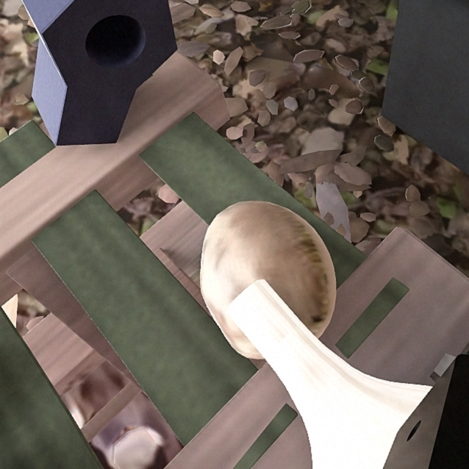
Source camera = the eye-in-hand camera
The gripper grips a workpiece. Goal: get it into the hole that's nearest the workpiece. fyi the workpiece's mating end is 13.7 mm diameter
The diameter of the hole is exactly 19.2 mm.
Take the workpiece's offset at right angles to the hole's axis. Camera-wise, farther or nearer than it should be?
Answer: Farther

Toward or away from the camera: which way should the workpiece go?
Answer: Toward the camera

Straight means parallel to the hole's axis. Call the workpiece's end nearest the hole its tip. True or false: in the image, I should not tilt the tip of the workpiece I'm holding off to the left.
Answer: True

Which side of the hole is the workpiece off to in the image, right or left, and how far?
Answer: Left, 6.9 mm

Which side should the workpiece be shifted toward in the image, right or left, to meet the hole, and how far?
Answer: Right, 6.9 mm

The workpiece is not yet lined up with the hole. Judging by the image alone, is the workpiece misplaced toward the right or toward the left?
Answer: Toward the left

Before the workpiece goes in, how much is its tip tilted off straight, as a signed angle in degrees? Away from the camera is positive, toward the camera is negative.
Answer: -11°
